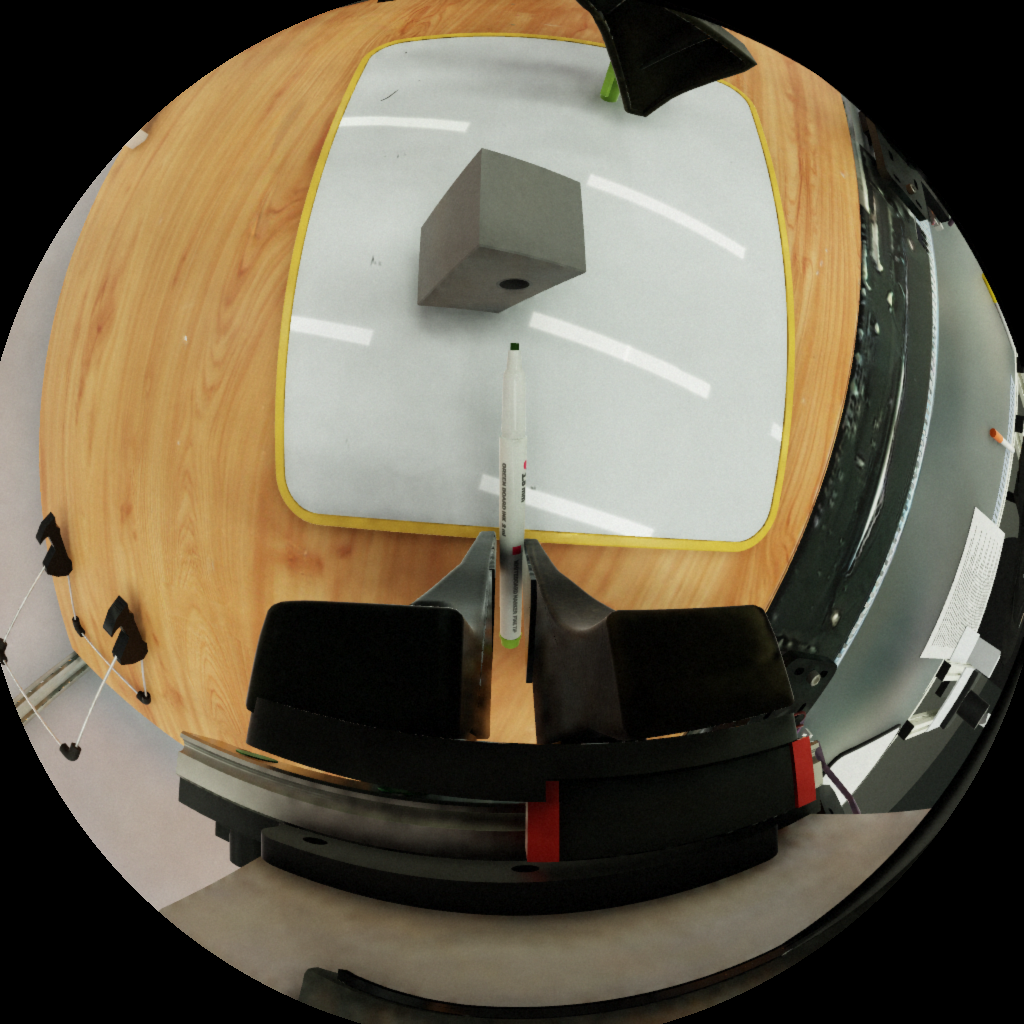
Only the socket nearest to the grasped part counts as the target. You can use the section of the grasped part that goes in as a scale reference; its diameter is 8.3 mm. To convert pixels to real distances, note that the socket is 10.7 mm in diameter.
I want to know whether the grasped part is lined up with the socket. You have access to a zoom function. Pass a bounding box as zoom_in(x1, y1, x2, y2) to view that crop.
zoom_in(410, 220, 610, 420)
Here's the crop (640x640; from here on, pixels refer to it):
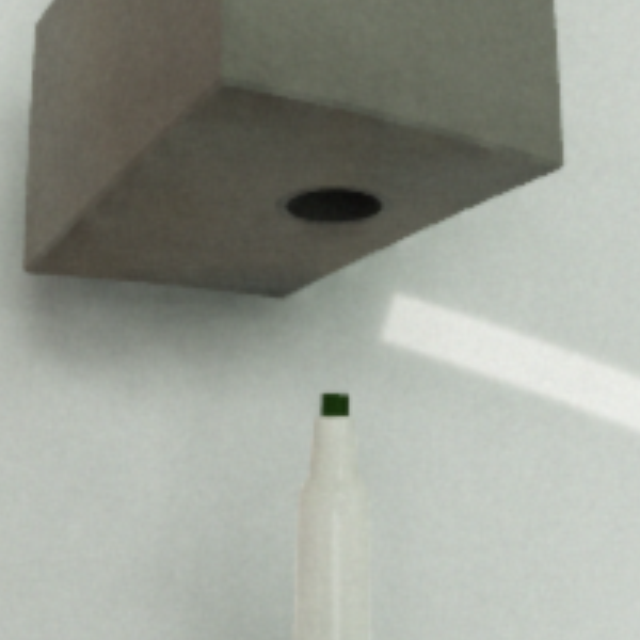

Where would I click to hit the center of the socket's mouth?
(334, 206)

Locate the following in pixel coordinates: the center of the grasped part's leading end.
(335, 394)

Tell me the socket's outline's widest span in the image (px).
96

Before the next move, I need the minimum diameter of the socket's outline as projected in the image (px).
32

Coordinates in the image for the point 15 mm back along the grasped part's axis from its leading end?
(333, 532)

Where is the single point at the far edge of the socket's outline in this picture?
(334, 222)

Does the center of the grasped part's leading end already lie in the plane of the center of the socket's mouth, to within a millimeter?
No

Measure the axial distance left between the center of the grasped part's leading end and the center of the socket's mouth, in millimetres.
24.0

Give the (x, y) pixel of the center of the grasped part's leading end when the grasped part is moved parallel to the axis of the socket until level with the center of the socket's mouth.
(334, 186)

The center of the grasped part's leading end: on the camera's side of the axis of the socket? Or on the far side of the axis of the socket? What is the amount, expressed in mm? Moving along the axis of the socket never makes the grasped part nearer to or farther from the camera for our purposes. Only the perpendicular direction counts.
6.3 mm to the camera's side

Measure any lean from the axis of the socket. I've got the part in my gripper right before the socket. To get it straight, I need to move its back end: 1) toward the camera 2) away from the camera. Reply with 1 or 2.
1

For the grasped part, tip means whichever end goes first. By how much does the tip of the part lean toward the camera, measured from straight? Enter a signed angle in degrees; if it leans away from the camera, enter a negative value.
11°
